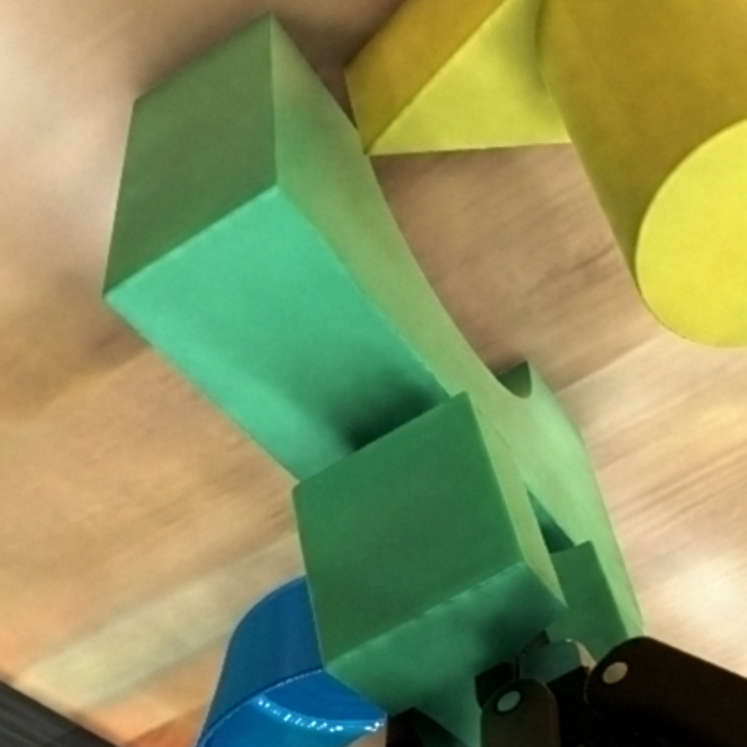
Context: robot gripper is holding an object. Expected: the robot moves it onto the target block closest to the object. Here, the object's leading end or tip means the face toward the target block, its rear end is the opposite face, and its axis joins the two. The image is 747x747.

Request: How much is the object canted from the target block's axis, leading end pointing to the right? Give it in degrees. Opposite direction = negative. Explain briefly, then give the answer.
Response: Leading end at (471, 537)
20 mm back along its center line: (495, 618)
If it were straight, that would be at (487, 614)
The difference has a component of 8.0 px to the right
At about 5.28 px/mm, that's 8.0 / 5.28 = 1.5 mm
Its rear end leans asin(1.5 / 20) = 4° that way, so its leading end points to the left
So: -4

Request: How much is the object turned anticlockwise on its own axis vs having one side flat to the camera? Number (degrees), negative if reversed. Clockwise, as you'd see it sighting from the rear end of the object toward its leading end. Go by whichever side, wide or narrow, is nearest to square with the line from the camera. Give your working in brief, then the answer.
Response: Across its leading end, its midline runs from (391, 579) to (553, 493)
Square to the camera, that would run from (380, 564) to (561, 510)
So it's rolled about 18° anticlockwise
So: 18

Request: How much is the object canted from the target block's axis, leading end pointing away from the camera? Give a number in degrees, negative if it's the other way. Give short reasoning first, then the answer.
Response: If it were straight, the object would be seen about 48° from end-on
It's seen about 53° from end-on
Its rear end leans 53 - 48 = 5° further from the camera, so its leading end points nearer to the camera
So: -5

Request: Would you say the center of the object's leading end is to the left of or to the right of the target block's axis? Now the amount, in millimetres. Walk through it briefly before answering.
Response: Leading end at (471, 537), target block at (429, 499)
Gap along the axis ≈ 12.5 mm
Pushed straight on, it lands at (462, 493)
Its miss has a component of 33.6 px to the right
Scale that way ≈ 4.76 px/mm
Offset = 33.6 / 4.76 = 7.1 mm
So: Right, 7.1 mm

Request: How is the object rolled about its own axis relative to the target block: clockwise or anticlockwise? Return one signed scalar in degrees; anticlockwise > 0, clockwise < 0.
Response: -1

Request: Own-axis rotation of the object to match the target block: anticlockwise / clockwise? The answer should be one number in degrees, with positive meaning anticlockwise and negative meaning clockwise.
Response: 1

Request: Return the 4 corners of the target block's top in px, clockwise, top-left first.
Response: (97, 299), (276, 185), (649, 631), (522, 691)

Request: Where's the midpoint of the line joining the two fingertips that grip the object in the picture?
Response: (471, 634)

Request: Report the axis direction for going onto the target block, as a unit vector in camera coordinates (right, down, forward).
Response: [-0.16, -0.68, 0.72]

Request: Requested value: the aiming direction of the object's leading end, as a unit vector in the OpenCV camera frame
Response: [-0.25, -0.72, 0.65]
